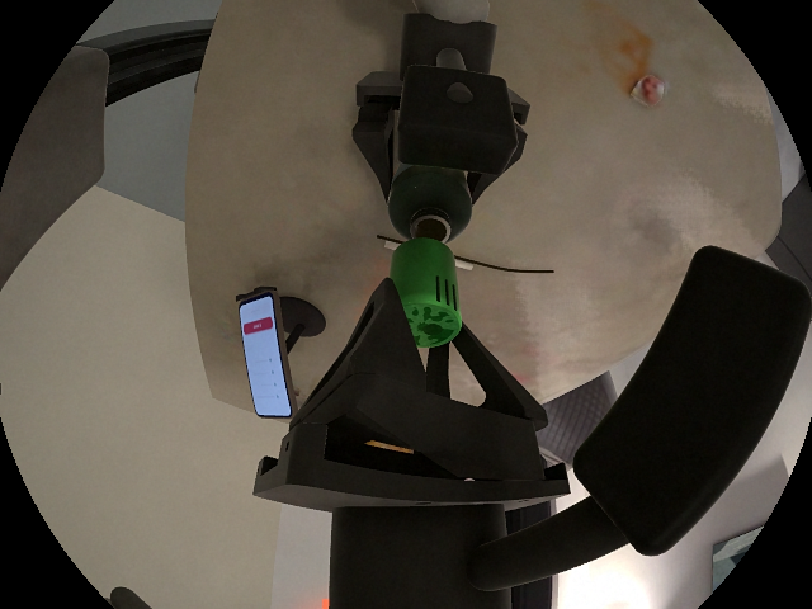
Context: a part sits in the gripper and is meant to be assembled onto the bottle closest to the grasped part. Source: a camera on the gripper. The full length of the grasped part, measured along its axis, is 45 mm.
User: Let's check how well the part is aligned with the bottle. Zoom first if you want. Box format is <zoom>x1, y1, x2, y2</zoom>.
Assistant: <zoom>320, 170, 510, 360</zoom>
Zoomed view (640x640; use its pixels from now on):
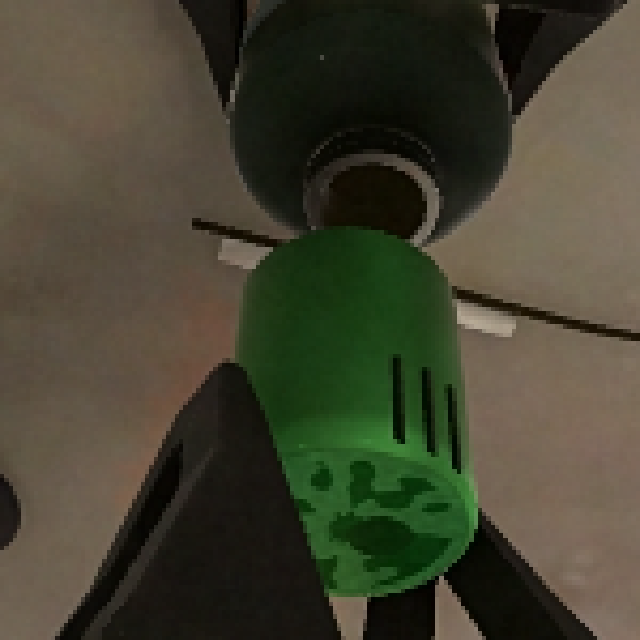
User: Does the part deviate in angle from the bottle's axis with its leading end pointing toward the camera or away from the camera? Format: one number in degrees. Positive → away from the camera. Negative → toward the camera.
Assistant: 0.2
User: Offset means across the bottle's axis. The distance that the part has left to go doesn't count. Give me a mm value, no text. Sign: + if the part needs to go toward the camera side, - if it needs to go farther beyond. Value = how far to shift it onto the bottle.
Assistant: 1.7
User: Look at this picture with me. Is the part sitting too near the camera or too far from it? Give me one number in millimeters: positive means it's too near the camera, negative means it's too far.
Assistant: -1.7 mm
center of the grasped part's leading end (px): (347, 313)
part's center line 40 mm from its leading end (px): (346, 500)
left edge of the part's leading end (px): (239, 314)
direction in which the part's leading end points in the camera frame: [0.05, -0.76, 0.65]
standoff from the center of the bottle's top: 2.76 cm
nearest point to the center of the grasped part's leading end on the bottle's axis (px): (374, 306)
